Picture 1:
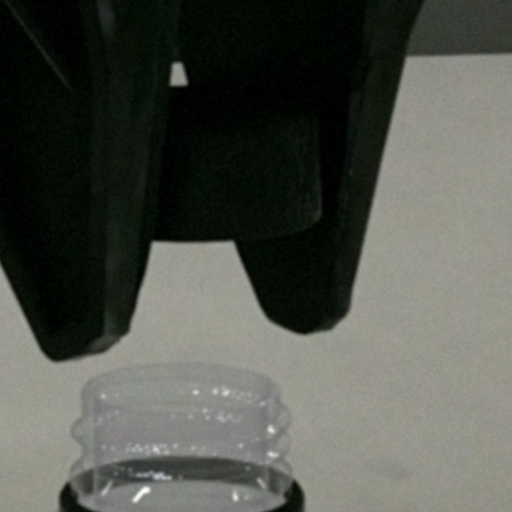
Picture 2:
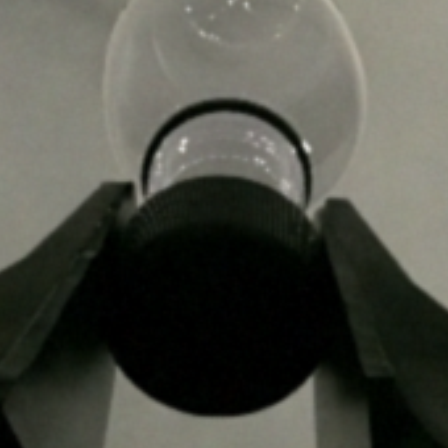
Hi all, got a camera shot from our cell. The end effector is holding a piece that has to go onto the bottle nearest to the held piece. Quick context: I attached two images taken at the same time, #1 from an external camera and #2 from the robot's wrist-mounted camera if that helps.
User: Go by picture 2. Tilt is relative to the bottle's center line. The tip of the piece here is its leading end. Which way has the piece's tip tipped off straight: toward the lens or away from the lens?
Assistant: Toward the lens, by 2.0°.
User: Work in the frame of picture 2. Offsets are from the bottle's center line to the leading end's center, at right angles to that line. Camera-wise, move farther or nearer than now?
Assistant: Farther
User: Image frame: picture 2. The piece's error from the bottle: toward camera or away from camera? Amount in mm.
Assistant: Toward camera, 3.9 mm.
